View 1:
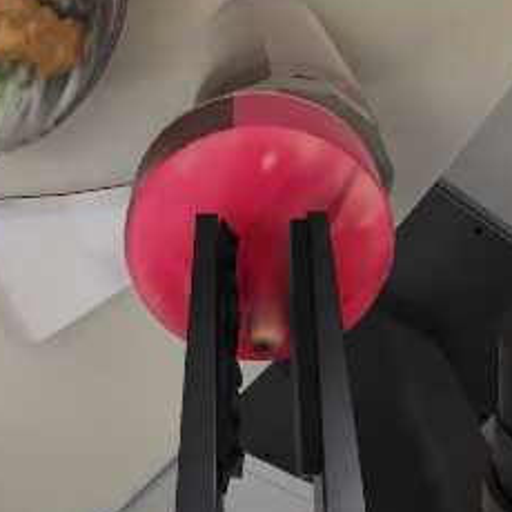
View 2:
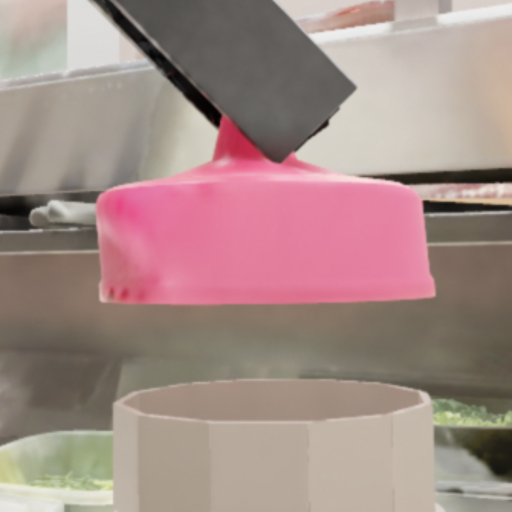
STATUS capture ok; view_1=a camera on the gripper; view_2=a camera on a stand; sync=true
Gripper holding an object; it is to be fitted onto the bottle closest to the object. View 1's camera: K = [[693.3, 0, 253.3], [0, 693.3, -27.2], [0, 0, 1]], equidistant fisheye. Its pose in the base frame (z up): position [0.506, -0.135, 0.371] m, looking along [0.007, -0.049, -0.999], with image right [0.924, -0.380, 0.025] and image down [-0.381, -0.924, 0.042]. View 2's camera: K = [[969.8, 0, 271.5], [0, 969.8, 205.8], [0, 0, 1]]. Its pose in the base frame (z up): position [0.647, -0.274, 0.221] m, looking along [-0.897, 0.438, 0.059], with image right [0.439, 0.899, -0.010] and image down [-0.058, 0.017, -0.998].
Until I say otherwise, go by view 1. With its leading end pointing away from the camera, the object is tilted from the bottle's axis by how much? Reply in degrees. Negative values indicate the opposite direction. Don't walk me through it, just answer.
-0.2
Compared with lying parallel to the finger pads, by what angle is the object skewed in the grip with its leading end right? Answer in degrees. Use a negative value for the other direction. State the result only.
-0.4
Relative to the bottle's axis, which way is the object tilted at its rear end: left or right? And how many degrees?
left, 0.3°
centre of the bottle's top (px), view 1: [292, 188]
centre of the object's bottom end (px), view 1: [256, 213]
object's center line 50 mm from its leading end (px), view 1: [264, 320]
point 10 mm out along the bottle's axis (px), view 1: [295, 201]
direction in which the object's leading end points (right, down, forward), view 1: [-0.02, -0.05, 1.00]
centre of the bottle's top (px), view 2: [274, 397]
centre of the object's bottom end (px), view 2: [267, 297]
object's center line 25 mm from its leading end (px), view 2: [265, 162]
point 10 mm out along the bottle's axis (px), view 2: [273, 339]
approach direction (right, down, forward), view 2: [0.01, 1.00, -0.06]
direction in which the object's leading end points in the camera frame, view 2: [0.02, 1.00, -0.06]
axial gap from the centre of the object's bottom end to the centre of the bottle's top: 16.8 mm
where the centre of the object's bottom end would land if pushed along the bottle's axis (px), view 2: [268, 389]
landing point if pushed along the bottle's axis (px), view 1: [255, 189]
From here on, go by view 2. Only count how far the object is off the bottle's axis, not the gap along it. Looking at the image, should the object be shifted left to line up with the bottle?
No
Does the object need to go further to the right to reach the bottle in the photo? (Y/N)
Y
